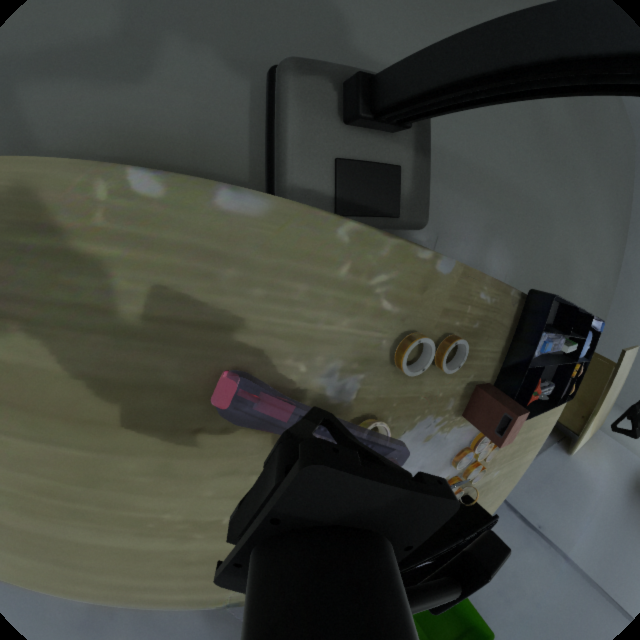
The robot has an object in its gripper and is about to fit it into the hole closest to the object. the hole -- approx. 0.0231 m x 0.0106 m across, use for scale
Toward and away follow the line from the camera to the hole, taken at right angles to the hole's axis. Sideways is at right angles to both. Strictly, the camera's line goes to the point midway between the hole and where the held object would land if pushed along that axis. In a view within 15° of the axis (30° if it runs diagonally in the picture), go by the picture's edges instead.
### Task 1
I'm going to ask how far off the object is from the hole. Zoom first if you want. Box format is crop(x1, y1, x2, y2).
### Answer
crop(280, 330, 530, 580)
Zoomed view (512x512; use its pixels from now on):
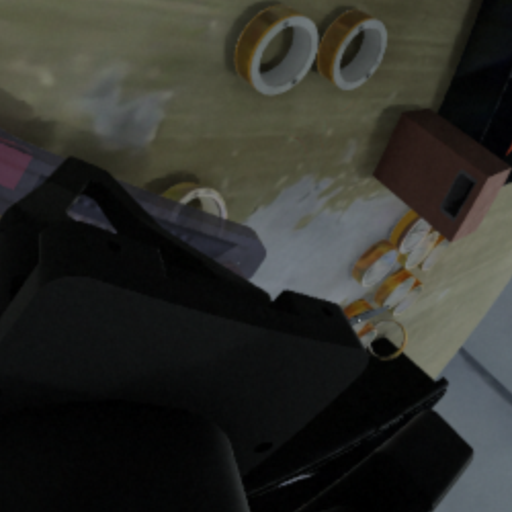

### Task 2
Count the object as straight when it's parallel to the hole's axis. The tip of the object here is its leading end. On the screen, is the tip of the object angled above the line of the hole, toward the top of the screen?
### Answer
No

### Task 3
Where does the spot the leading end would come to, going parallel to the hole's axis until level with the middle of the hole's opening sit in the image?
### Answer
(457, 195)

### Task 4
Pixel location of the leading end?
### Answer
(253, 261)

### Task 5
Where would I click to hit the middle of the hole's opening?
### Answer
(457, 195)

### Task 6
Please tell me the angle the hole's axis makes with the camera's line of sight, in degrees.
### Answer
32

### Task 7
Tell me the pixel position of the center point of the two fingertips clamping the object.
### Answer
(67, 196)

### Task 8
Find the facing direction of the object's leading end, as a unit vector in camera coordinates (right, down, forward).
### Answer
[0.88, 0.43, 0.20]

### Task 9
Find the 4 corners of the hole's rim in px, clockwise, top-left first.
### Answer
(460, 172), (474, 183), (454, 218), (441, 206)

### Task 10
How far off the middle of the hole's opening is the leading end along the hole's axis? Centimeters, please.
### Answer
14.84 cm

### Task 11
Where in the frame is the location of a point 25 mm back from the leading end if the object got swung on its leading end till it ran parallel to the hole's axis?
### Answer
(199, 274)
